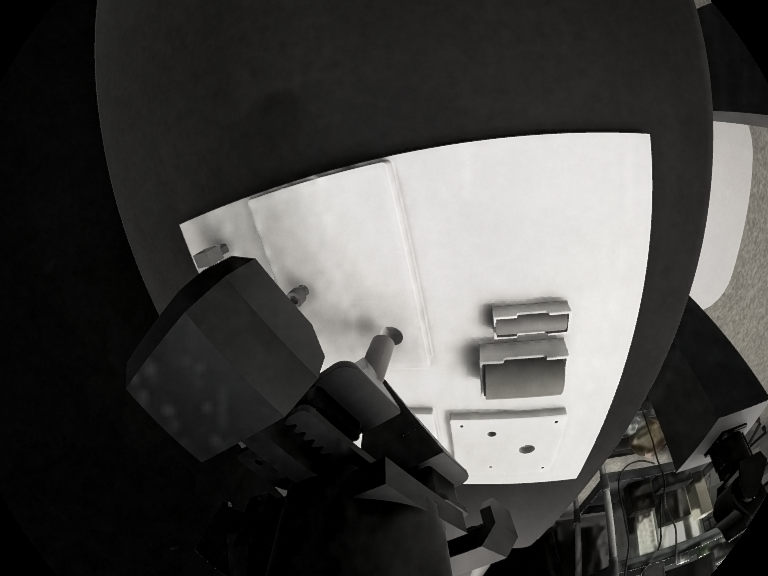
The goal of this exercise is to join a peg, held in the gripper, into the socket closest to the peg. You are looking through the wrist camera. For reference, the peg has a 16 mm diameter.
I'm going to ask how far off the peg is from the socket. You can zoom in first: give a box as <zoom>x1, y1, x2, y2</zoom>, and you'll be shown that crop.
<zoom>340, 290, 440, 390</zoom>
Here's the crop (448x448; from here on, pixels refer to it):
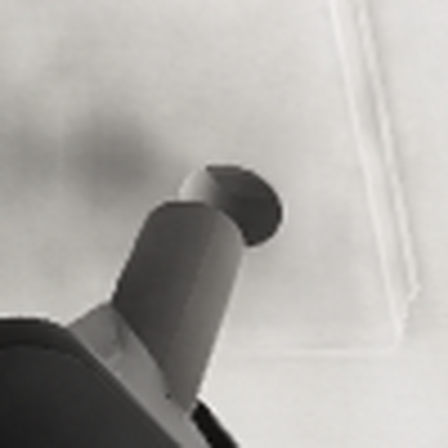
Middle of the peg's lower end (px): (193, 240)
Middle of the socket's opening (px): (230, 207)
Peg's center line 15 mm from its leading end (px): (168, 305)
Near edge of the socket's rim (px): (246, 169)
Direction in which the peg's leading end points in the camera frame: [0.24, -0.48, 0.85]
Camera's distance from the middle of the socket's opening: 21.9 cm
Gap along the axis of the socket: 16.3 mm
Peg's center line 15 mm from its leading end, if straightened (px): (166, 305)
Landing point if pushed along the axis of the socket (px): (220, 177)
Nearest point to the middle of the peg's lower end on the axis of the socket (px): (204, 270)
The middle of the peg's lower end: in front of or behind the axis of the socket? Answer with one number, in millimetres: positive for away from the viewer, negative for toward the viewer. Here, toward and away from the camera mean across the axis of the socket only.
-5.0
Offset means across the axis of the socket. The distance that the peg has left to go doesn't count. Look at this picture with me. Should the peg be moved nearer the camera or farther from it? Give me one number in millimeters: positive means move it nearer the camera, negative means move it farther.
-5.0 mm
